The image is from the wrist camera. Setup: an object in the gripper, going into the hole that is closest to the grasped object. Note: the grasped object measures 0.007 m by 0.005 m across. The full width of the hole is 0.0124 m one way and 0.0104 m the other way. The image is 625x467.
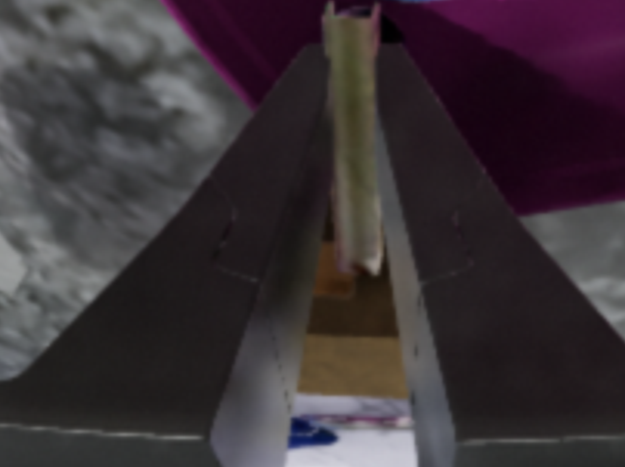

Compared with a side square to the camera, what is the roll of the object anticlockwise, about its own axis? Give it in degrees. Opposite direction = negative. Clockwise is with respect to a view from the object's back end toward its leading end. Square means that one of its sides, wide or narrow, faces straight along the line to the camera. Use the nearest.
-12
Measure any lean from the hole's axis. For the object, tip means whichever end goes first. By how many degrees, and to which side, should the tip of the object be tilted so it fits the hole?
2° to the right
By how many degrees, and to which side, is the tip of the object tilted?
2° to the left
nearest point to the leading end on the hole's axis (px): (315, 264)
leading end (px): (359, 264)
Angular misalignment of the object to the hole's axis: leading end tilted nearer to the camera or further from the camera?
nearer
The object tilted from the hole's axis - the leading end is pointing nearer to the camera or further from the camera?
nearer
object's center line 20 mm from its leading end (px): (356, 171)
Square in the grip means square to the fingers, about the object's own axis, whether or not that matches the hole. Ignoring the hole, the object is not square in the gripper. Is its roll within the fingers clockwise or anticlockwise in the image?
Clockwise
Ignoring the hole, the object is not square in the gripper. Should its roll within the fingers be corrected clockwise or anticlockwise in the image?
Anticlockwise
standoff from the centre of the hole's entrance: 1.2 mm
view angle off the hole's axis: 36°
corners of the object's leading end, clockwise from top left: (341, 251), (382, 256), (377, 276), (335, 271)
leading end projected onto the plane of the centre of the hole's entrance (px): (359, 268)
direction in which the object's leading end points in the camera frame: [0.03, 0.83, 0.56]
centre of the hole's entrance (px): (316, 268)
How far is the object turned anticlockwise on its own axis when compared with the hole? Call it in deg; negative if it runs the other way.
-6
